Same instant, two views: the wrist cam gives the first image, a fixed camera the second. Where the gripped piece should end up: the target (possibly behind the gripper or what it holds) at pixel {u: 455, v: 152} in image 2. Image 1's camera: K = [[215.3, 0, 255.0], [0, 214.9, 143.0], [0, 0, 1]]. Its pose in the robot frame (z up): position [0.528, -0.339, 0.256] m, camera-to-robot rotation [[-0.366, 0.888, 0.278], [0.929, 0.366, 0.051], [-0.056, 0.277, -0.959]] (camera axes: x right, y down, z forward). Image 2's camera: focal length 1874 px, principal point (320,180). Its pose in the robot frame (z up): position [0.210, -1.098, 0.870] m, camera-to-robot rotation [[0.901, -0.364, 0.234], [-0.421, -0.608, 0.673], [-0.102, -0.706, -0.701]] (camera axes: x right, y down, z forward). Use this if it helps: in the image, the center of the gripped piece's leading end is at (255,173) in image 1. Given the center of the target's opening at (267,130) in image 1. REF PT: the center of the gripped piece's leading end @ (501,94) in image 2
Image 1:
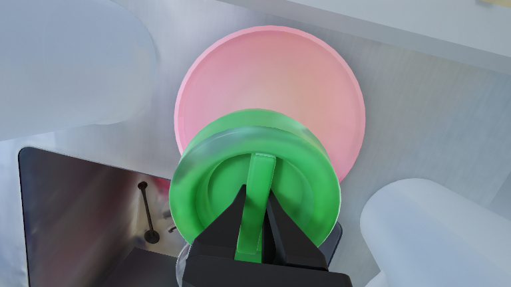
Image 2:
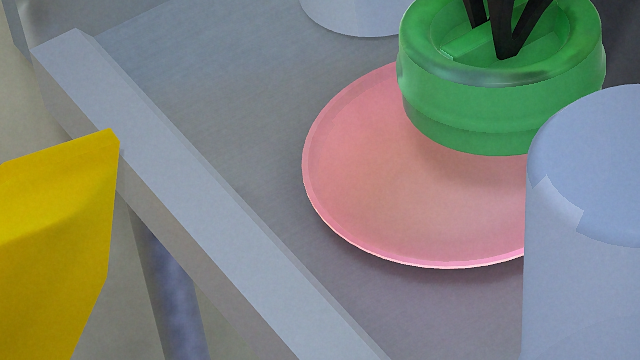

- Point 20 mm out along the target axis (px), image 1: (267,135)
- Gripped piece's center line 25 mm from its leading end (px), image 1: (255,187)
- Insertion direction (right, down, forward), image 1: [0.06, -0.28, 0.96]
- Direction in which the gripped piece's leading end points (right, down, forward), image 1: [0.01, -0.35, 0.94]
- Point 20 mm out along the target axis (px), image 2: (453,129)
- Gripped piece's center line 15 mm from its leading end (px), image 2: (500,75)
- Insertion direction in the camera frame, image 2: [0.10, 0.71, 0.70]
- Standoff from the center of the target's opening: 30.1 mm
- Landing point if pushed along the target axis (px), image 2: (502,129)
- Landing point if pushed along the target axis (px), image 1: (256,161)
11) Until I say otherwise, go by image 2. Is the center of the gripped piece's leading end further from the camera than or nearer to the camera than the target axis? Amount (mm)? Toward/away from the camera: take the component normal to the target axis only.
18.2 mm further
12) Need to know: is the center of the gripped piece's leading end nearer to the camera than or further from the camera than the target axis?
Further
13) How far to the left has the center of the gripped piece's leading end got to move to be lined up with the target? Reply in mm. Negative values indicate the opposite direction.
+31.2
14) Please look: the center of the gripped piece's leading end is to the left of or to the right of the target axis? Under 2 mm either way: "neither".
Right
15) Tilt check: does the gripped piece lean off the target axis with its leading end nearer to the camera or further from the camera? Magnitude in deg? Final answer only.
5° nearer
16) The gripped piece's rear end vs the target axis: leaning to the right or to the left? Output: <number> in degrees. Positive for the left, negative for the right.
-1
